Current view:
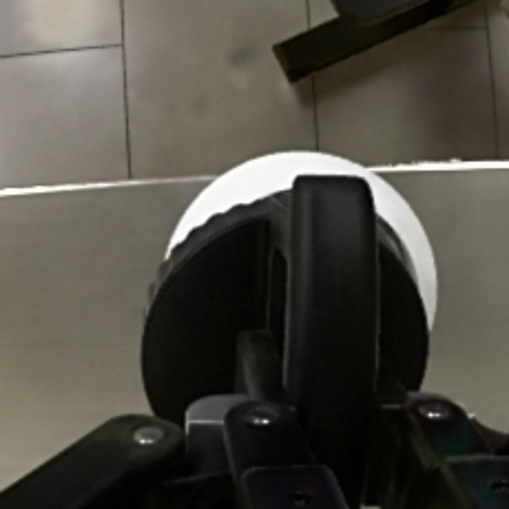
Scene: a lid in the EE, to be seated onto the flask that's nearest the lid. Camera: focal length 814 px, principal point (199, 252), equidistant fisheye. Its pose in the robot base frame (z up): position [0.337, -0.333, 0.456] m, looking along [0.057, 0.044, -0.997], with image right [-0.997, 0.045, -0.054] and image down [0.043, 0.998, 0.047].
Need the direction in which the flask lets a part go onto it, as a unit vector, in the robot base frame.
[0.00, 0.00, -1.00]

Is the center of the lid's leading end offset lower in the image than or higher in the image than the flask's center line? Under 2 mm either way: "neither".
lower

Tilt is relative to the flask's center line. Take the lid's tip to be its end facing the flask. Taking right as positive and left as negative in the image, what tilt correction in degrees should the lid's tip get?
7°

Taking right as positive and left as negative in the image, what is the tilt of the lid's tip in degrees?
-7°

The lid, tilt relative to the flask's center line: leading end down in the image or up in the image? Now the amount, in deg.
up, 9°

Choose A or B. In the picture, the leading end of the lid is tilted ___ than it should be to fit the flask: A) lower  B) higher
B

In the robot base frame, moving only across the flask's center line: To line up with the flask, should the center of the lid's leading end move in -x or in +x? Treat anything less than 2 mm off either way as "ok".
-x

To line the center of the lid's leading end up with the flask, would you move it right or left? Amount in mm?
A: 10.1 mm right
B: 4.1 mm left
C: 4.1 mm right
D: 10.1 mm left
A

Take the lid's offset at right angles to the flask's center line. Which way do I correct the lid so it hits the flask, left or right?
right

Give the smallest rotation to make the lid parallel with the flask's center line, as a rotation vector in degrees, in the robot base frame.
[10, 7, 0]

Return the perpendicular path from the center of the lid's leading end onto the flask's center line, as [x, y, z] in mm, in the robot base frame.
[-10.3, -4.4, 0.0]

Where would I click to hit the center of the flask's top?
(309, 303)

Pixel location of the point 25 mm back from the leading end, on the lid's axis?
(294, 363)

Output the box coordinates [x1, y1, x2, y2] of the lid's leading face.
[140, 197, 403, 452]

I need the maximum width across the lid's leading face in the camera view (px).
267 px

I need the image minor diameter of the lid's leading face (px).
251 px

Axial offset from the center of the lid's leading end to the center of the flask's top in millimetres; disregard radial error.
Hard to tell when looking along the axis: roughly 2 to 26 mm. A look from the side would help.

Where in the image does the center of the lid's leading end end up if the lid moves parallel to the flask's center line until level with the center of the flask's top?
(273, 321)
